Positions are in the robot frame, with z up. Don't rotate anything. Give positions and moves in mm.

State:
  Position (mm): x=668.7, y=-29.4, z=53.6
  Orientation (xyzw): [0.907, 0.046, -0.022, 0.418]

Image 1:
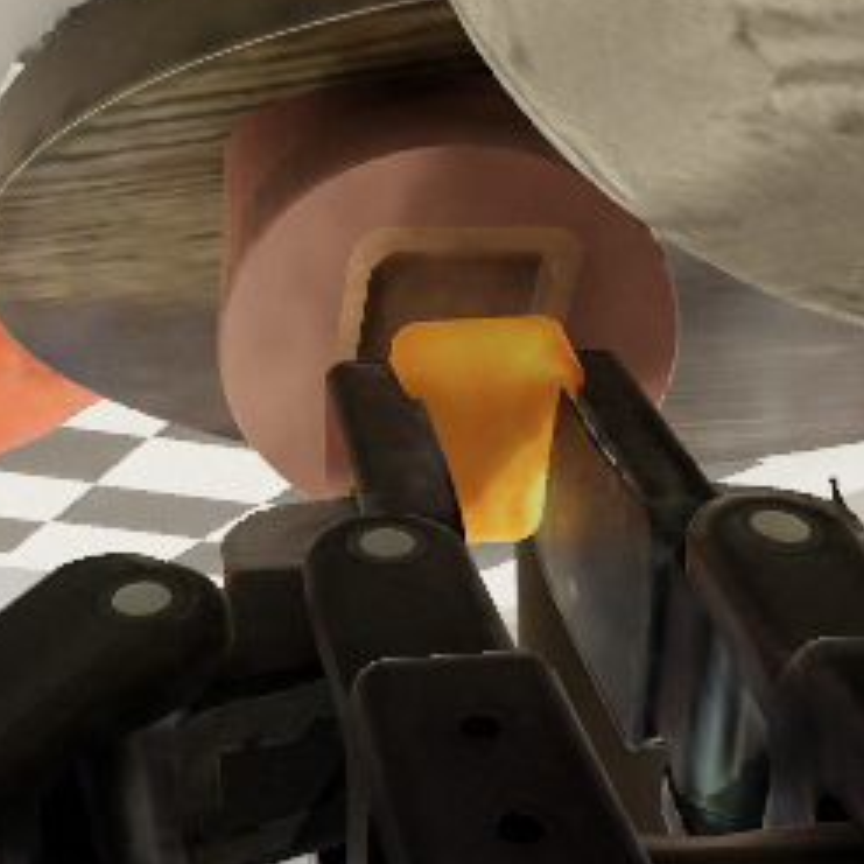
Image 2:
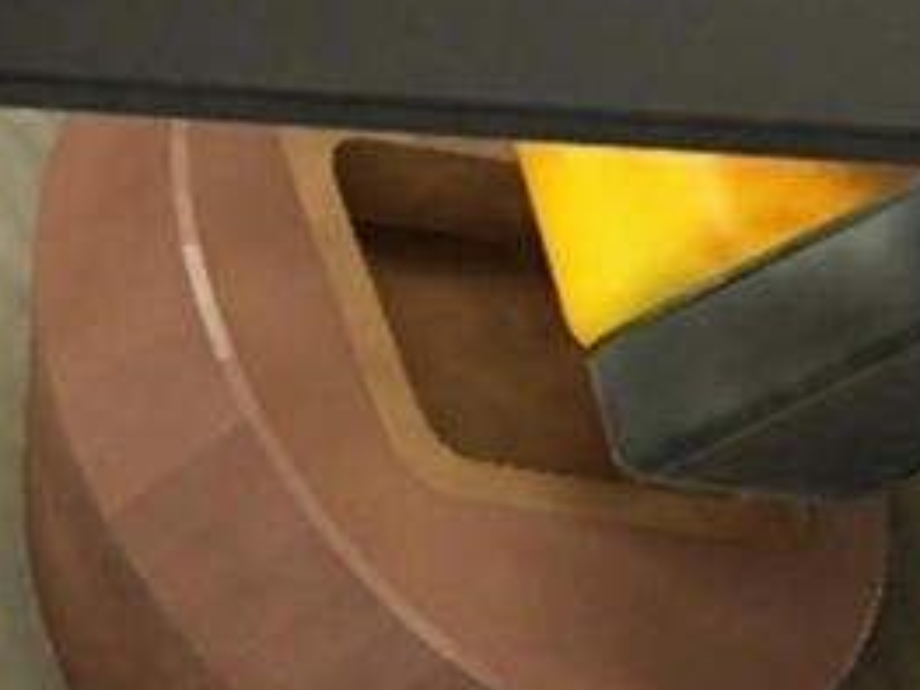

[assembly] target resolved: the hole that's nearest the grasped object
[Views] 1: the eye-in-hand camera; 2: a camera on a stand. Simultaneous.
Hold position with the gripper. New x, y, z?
x=668.7, y=-29.4, z=53.6
